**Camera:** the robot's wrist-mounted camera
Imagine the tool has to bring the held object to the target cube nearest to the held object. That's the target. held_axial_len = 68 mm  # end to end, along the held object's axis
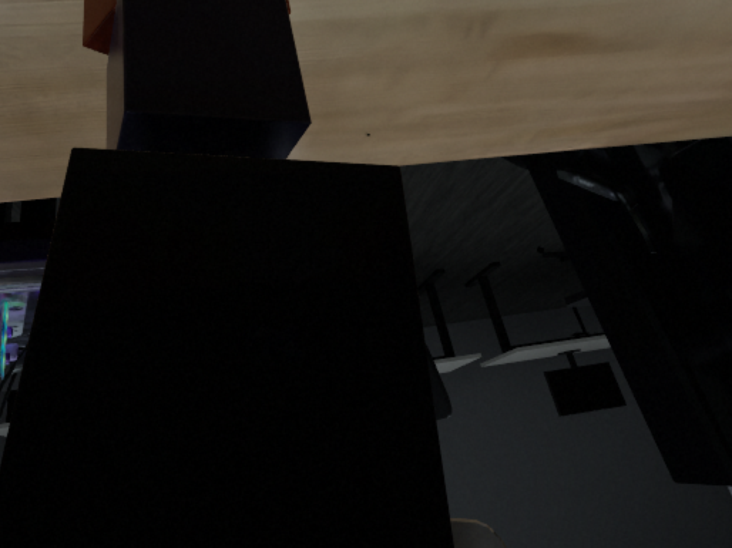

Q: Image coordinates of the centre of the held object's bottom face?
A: [230, 223]
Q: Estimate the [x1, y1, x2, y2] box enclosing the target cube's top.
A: [104, 110, 314, 202]
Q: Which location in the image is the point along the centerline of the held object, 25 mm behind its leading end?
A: [227, 326]
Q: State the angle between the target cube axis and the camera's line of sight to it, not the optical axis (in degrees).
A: 62
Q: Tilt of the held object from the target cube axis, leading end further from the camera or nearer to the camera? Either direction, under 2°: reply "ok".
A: further
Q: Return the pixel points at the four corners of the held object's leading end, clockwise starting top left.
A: [71, 145], [401, 164], [333, 273], [110, 265]
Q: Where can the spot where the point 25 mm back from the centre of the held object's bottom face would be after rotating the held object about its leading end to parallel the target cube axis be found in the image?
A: [242, 326]
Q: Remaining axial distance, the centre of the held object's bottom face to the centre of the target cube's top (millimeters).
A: 24 mm
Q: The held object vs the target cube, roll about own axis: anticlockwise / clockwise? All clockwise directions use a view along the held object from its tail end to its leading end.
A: anticlockwise
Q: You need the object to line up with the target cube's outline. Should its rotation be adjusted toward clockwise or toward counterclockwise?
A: It should be adjusted toward clockwise.
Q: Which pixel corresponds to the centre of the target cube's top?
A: [201, 164]
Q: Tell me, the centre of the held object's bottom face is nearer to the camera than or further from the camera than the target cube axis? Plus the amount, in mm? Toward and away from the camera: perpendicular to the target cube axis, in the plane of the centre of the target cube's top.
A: 13 mm nearer
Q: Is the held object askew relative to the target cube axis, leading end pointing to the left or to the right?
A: right
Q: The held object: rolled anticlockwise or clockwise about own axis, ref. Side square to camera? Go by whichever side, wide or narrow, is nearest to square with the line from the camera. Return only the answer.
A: clockwise
